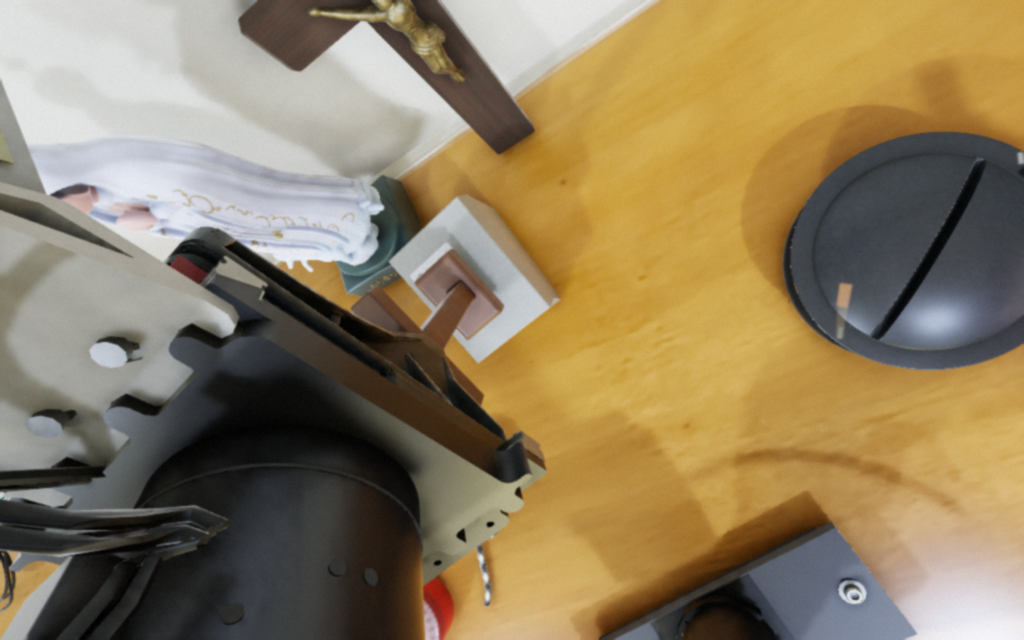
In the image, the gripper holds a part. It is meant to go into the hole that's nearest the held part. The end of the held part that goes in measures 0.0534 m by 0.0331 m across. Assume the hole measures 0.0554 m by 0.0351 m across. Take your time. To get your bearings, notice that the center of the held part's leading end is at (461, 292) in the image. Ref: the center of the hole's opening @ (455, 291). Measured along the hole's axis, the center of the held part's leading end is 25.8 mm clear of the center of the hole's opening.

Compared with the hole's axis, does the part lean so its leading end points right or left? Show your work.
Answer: Leading end at (461, 292)
50 mm back along its center line: (445, 312)
If it were straight, that would be at (438, 312)
The difference has a component of 6.8 px right
At about 1.62 px/mm, that's 6.8 / 1.62 = 4.2 mm
Its back end leans asin(4.2 / 50) = 5° that way, so its leading end points left
Answer: Left
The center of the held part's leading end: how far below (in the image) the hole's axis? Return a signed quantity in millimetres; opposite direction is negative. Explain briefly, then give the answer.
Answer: Leading end at (461, 292), hole at (455, 291)
Gap along the axis ≈ 25.8 mm
Pushed straight in, it lands at (471, 284)
Its miss has a component of 8.5 px up in the image
Scale that way ≈ 1.32 px/mm
Offset = 8.5 / 1.32 = 6.4 mm
Answer: -6.4
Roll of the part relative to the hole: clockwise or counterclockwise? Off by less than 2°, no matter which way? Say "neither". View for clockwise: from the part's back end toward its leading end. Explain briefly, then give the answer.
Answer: Across its leading end, its midline runs from (435, 263) to (487, 320)
Matched to the hole, that would run from (435, 263) to (487, 321)
So it's rolled about 1° counterclockwise
Answer: neither
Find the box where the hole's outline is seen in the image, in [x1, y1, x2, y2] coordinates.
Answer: [415, 248, 497, 333]
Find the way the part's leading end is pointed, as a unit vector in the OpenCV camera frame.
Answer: [0.09, -0.29, 0.95]
